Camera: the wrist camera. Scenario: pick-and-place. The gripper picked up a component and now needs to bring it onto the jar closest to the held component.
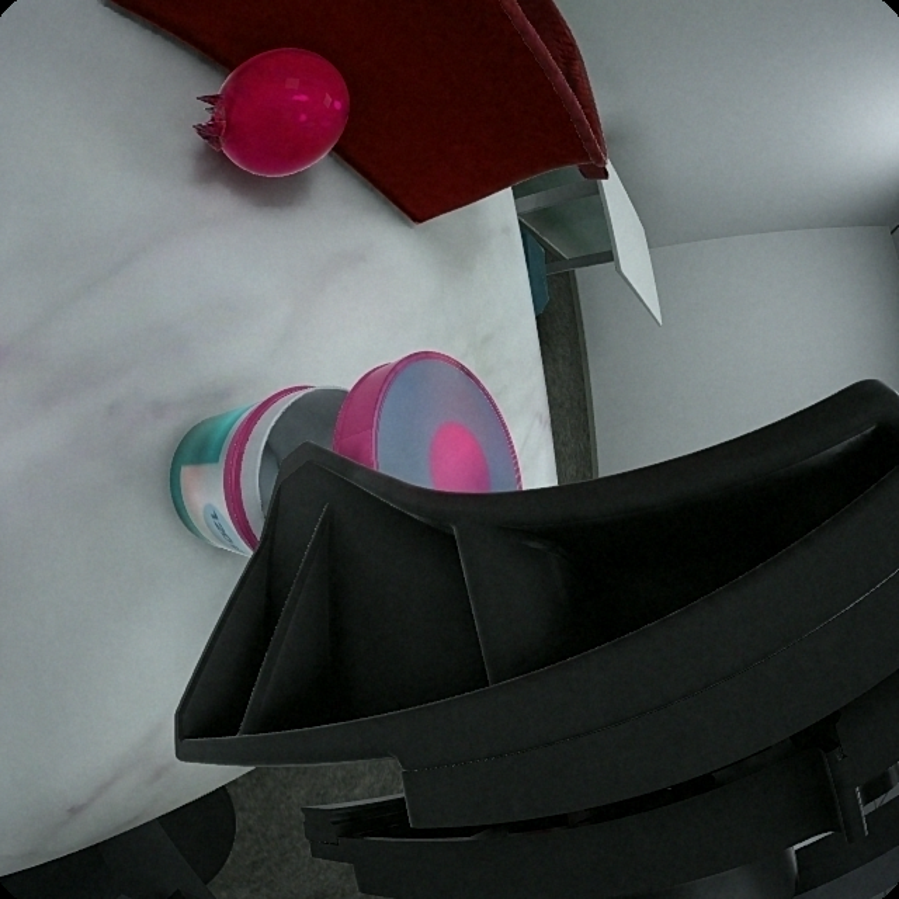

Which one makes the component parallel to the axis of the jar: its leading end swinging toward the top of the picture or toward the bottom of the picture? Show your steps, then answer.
Leading end at x=429, y=480
10 mm back along its center line: x=456, y=473
If it were straight, that would be at x=457, y=479
The difference has a component of 6.0 px toward the top of the picture
At about 3.52 px/mm, that's 6.0 / 3.52 = 1.7 mm
Its rear end leans asin(1.7 / 10) = 10° that way, so its leading end points toward the bottom of the picture
Final answer: Up
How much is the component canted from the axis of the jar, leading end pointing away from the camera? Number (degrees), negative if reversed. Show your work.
If it were straight, the component would be seen about 53° from end-on
It's seen about 52° from end-on
Its rear end leans 53 - 52 = 1° nearer to the camera, so its leading end points further from the camera
Final answer: 1
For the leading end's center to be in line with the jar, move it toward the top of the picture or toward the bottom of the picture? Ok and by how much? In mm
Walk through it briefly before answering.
Leading end at x=429, y=480, jar at x=339, y=481
Gap along the axis ≈ 39.5 mm
Pushed straight on, it lands at x=341, y=481
Its miss has a component of 0.1 px toward the top of the picture
Scale that way ≈ 2.81 px/mm
Offset = 0.1 / 2.81 = 0.0 mm
Final answer: 0.0 mm
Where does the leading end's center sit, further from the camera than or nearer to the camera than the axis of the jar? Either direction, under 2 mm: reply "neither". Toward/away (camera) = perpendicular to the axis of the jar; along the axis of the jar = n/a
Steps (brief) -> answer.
Leading end at x=429, y=480, jar at x=339, y=481
Gap along the axis ≈ 39.5 mm
Pushed straight on, it lands at x=341, y=481
Its miss has a component of 1.5 px further from the camera
Scale that way ≈ 2.1 px/mm
Offset = 1.5 / 2.1 = 0.7 mm
Final answer: neither
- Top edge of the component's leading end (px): x=412, y=365
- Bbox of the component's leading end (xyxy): [331, 363, 493, 604]
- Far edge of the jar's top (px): x=402, y=480
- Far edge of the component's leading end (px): x=490, y=479
